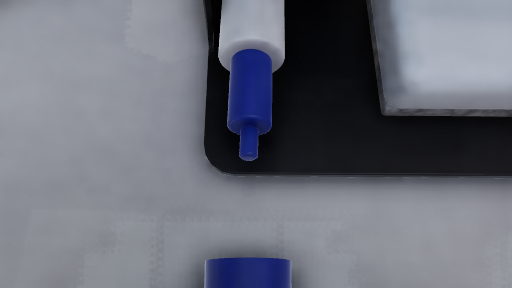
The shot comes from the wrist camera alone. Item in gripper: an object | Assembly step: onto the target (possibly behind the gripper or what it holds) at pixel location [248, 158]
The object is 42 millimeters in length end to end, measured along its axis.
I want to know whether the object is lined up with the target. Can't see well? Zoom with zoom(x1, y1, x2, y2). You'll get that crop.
zoom(130, 78, 340, 288)
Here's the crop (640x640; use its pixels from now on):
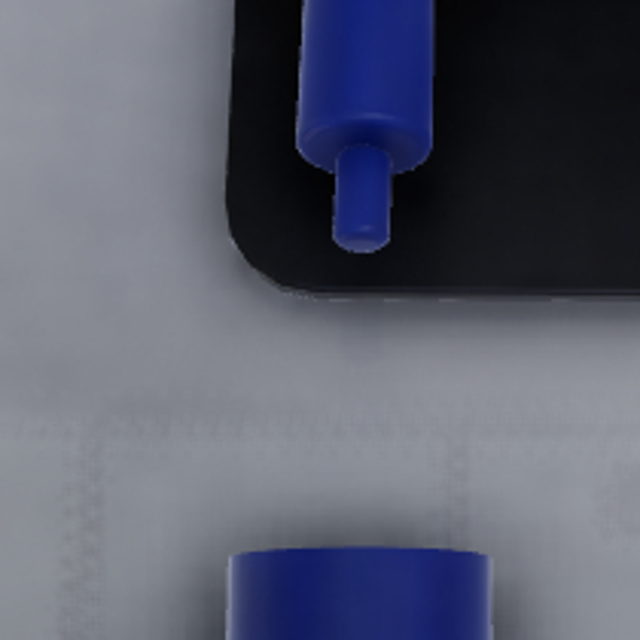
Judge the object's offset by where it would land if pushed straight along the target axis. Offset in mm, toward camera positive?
-3.3 mm
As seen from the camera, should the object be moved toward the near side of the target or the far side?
near
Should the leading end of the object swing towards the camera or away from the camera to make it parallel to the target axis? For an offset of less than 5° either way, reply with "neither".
neither
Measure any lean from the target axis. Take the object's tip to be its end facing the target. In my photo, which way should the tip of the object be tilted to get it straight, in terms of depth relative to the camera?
Away from the camera
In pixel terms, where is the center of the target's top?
[361, 245]
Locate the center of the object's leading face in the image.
[360, 559]
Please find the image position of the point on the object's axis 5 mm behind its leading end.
[359, 632]
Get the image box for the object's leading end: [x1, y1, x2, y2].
[229, 546, 491, 568]
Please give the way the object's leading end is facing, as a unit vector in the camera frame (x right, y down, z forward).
[0.00, -0.93, 0.36]
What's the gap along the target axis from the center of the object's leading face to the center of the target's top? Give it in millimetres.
23.0 mm
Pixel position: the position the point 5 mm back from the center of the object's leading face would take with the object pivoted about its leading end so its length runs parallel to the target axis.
[359, 632]
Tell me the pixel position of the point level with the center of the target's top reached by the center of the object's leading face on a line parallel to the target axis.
[363, 260]
